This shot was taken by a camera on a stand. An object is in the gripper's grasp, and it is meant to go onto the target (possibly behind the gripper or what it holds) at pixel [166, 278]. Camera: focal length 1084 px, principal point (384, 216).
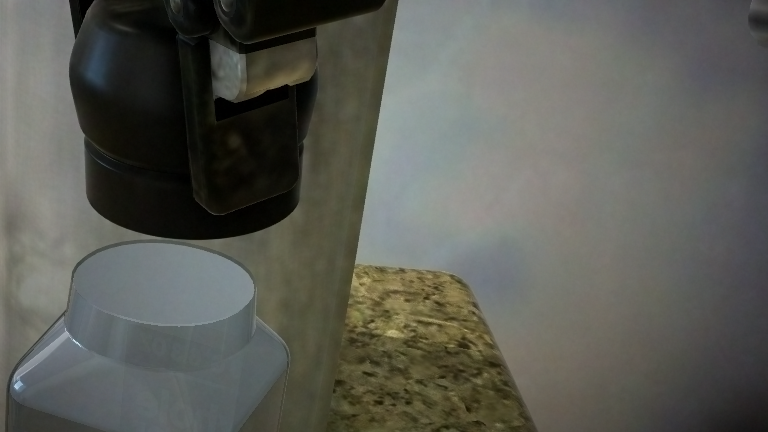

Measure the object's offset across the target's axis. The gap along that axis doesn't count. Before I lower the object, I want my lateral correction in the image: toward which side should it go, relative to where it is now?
The left.

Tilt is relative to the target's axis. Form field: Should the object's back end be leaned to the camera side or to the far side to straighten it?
The back end should be leaned 3° to the far side.

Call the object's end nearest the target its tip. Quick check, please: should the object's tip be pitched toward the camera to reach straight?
Yes

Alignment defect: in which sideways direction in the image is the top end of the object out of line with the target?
Left

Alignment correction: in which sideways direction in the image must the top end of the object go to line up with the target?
Right
